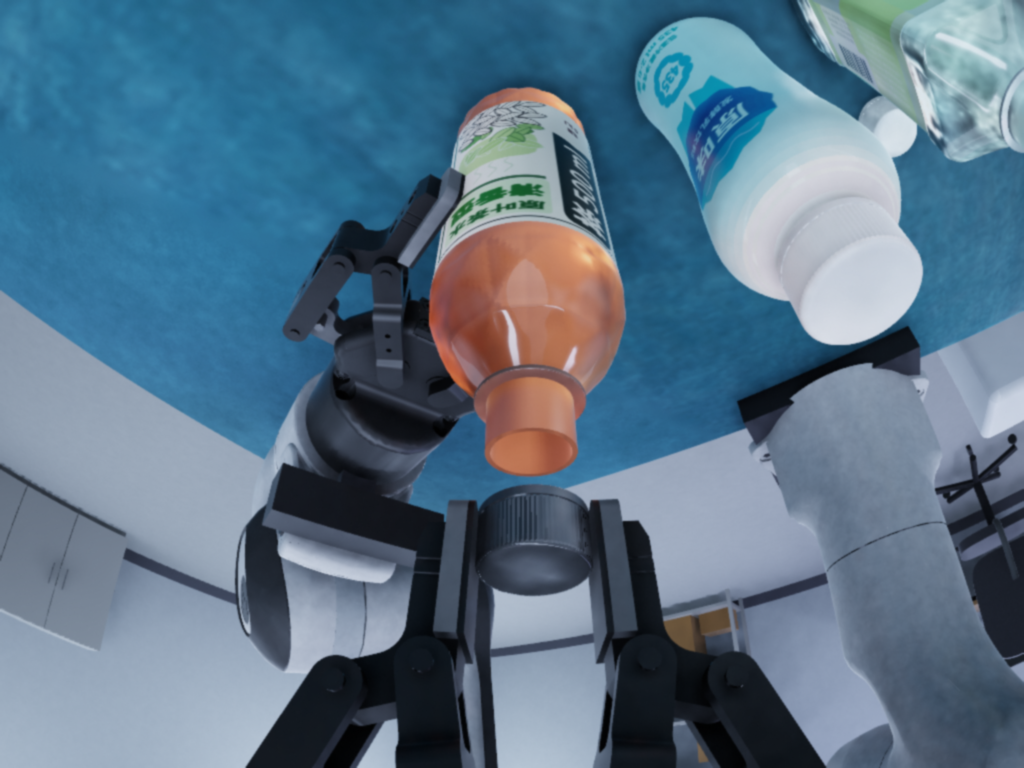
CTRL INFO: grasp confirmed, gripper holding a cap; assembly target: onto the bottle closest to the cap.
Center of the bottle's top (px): [531, 454]
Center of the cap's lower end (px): [533, 517]
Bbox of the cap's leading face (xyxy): [478, 483, 588, 545]
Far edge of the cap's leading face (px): [534, 545]
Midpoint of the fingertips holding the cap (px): [533, 539]
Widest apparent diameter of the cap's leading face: 111 px
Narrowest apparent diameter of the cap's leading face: 62 px
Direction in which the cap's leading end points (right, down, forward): [0.01, -0.66, 0.75]
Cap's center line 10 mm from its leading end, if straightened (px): [534, 551]
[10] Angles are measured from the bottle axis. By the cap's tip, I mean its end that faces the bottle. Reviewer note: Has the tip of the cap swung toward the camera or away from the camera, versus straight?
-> The tip has swung 9° away from the camera.
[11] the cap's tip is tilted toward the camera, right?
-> no
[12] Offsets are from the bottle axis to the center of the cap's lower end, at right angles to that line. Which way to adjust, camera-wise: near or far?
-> Near.
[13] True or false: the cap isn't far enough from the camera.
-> False
